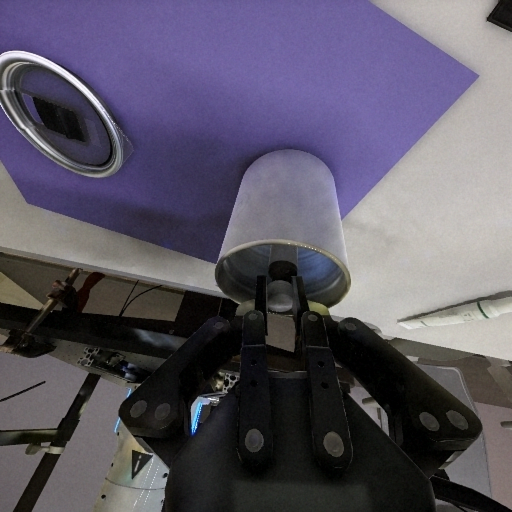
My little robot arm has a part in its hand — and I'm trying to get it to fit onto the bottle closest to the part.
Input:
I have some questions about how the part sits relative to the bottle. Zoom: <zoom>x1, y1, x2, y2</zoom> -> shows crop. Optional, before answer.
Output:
<zoom>240, 260, 340, 360</zoom>
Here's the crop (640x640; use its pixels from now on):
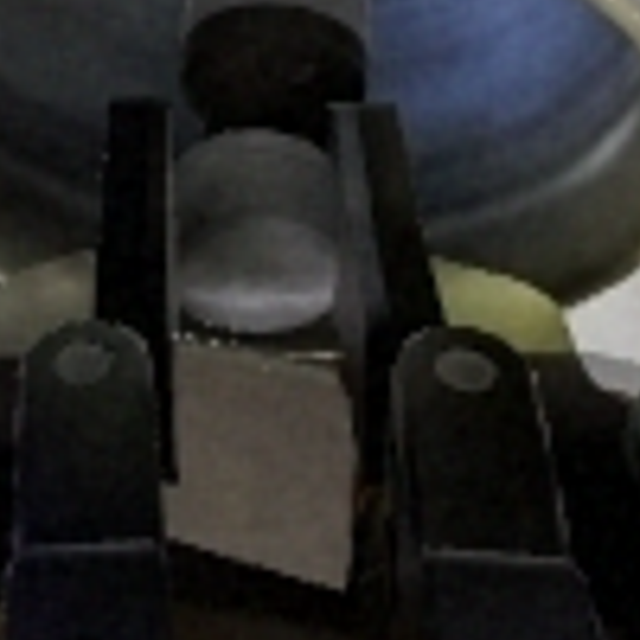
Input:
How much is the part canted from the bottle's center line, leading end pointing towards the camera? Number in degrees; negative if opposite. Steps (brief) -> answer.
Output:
If it were straight, the part would be seen about 59° from end-on
It's seen about 48° from end-on
Its rear end leans 59 - 48 = 11° nearer to the camera, so its leading end points further from the camera
Answer: -11
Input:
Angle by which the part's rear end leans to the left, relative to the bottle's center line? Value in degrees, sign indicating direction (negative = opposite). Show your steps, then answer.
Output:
Leading end at [253, 189]
10 mm back along its center line: [256, 255]
If it were straight, that would be at [247, 264]
The difference has a component of 8.0 px to the right
At about 8.69 px/mm, that's 8.0 / 8.69 = 0.9 mm
Its rear end leans asin(0.9 / 10) = 5° that way, so its leading end points to the left
Answer: -5
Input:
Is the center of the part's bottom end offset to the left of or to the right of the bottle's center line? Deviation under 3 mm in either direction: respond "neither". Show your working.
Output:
Leading end at [253, 189], bottle at [267, 153]
Gap along the axis ≈ 4.8 mm
Pushed straight on, it lands at [255, 155]
Its miss has a component of 12.1 px to the left
Scale that way ≈ 8.2 px/mm
Offset = 12.1 / 8.2 = 1.5 mm
Answer: neither
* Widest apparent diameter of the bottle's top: 131 px
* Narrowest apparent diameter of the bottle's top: 70 px
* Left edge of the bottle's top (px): [201, 148]
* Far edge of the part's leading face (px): [250, 247]
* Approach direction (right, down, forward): [0.13, -0.77, 0.62]
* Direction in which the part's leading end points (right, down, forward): [0.04, -0.64, 0.77]
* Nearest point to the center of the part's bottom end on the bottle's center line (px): [265, 187]
